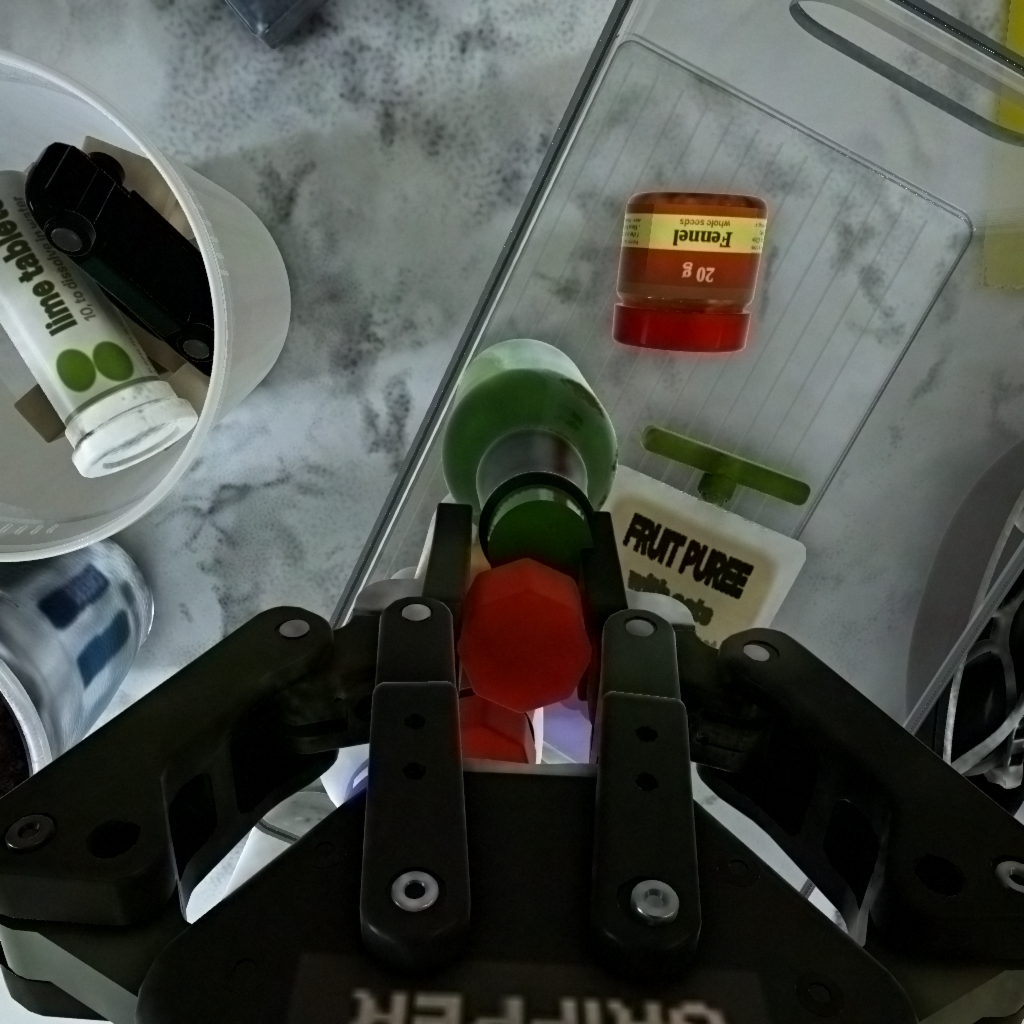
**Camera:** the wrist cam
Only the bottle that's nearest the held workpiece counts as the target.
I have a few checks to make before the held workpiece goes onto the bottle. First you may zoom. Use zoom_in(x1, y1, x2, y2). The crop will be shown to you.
zoom_in(320, 380, 710, 770)
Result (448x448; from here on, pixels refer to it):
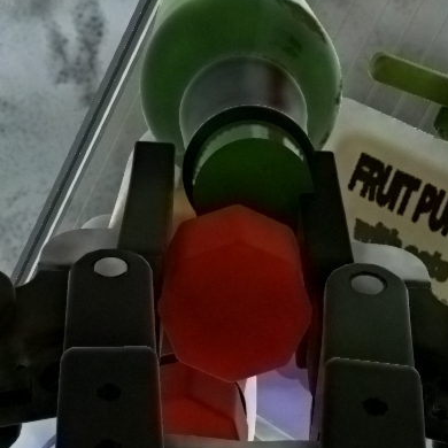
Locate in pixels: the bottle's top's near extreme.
[249, 137]
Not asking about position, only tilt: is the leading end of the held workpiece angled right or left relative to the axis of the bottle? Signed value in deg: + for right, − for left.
0
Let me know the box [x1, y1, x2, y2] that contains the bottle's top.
[193, 137, 314, 253]
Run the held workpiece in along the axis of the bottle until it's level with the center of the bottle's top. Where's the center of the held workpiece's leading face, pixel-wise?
[232, 263]
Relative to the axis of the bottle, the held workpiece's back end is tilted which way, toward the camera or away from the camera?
Away
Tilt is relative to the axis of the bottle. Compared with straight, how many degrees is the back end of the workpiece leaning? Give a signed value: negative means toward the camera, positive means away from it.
+3°
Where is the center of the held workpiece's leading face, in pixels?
[232, 275]
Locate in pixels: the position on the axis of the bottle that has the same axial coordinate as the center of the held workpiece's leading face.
[254, 206]
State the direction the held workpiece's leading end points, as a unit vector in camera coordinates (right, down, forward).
[-0.01, -0.30, 0.95]
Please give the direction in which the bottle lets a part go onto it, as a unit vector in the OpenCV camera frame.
[-0.01, -0.26, 0.97]
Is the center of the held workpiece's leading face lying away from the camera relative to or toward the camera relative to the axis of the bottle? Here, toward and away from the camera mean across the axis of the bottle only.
Away
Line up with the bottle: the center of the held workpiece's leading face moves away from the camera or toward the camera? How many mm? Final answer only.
Toward, 11 mm
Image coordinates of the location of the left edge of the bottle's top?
[192, 201]
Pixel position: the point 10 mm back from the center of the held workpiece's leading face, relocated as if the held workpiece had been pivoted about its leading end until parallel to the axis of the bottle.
[233, 298]
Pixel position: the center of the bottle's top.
[253, 196]
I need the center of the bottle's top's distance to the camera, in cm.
18.1 cm
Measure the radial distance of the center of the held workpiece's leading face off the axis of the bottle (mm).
12 mm
